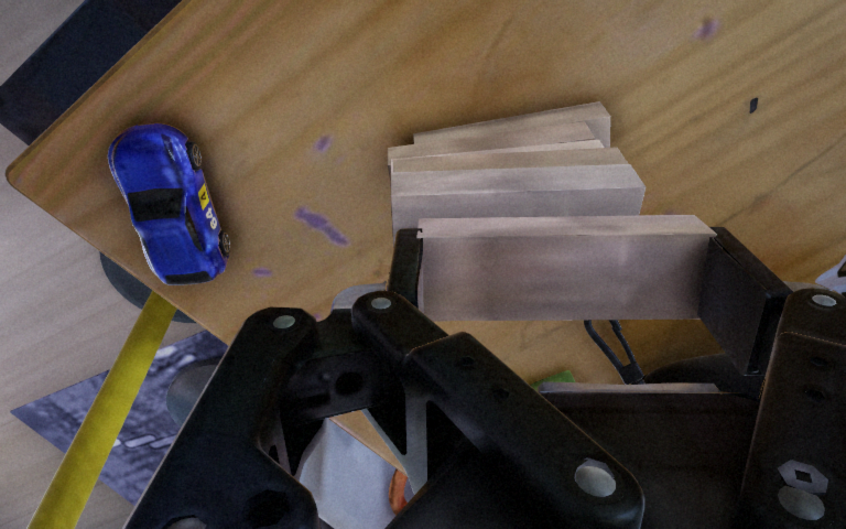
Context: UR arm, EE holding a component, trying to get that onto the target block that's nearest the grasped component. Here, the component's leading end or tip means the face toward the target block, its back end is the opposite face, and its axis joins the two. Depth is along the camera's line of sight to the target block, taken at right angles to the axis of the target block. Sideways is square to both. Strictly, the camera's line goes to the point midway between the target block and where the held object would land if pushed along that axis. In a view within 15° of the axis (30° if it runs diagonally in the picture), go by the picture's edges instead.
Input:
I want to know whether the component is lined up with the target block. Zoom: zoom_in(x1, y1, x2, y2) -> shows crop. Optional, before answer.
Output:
zoom_in(350, 0, 840, 490)
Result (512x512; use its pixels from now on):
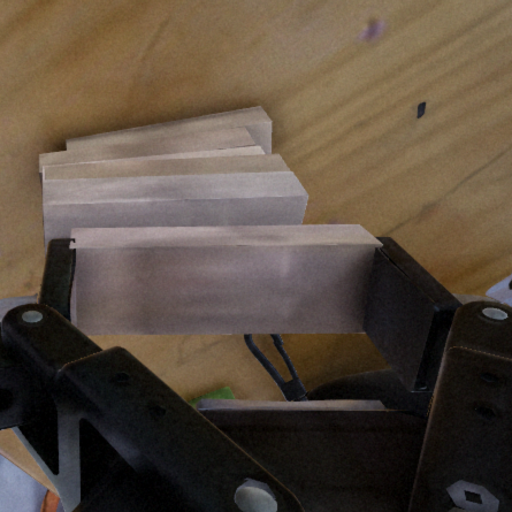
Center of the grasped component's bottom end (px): (211, 268)
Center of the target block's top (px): (173, 236)
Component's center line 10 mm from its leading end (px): (218, 284)
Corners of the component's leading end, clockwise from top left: (70, 227), (359, 223), (345, 308), (73, 310)
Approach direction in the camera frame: [-0.05, -0.60, 0.80]
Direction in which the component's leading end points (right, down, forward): [0.02, -0.40, 0.92]
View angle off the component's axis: 25.2 degrees
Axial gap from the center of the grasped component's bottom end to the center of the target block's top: 0.0169 m
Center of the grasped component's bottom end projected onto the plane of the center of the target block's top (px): (198, 234)
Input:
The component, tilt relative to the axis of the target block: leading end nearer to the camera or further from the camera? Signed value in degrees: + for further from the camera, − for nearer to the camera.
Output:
+14.1
